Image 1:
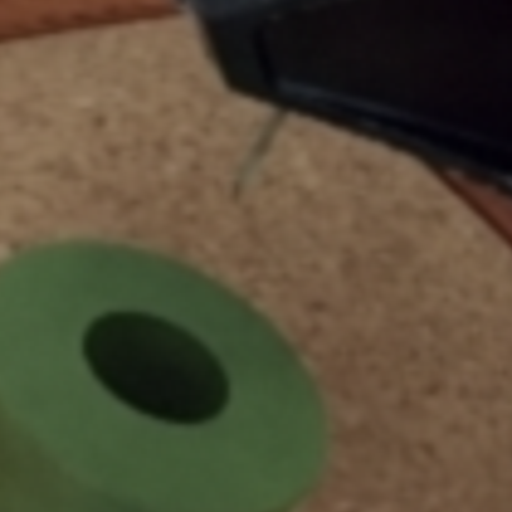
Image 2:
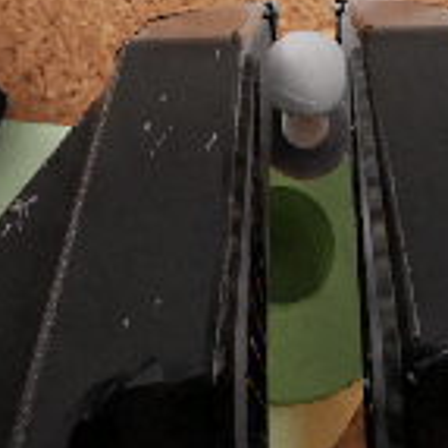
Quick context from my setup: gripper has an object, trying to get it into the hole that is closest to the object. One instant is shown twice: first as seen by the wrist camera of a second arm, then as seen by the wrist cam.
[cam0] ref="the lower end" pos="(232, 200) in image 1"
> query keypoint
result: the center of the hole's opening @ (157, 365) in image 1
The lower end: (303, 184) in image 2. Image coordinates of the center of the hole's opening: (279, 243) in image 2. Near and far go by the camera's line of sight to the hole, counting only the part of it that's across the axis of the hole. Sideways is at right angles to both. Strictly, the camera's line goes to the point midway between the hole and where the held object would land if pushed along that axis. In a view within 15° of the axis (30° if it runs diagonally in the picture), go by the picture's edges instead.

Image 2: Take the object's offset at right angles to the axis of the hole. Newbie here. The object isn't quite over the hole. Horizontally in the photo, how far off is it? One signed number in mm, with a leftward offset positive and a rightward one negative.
-1 mm

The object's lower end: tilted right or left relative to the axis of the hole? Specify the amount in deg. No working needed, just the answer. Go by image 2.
right, 5 degrees

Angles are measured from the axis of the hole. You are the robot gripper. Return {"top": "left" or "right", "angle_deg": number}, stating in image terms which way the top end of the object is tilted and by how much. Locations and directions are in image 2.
{"top": "left", "angle_deg": 5}

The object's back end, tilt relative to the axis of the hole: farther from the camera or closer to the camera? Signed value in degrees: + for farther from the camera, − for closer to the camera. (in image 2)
-3
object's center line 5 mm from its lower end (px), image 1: (260, 148)
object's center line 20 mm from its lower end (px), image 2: (305, 90)
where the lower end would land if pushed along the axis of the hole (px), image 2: (287, 245)
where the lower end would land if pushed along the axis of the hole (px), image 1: (158, 358)
